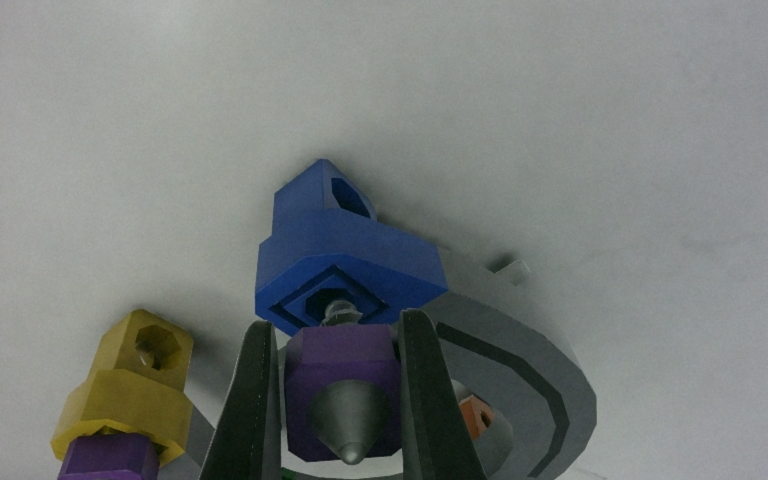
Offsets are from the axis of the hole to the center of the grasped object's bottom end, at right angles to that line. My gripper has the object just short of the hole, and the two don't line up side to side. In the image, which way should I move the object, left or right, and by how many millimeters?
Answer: Left, 2 mm

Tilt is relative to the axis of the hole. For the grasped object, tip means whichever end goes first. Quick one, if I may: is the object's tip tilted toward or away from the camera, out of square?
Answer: Away

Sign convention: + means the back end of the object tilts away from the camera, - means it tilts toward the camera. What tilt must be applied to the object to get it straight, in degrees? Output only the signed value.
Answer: +17

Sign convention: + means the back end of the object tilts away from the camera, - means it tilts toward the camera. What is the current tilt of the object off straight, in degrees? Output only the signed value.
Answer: -17

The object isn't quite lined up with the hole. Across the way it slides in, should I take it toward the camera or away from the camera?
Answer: away

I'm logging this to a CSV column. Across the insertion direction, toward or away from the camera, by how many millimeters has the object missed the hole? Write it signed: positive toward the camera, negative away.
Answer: 2

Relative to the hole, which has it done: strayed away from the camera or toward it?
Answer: toward
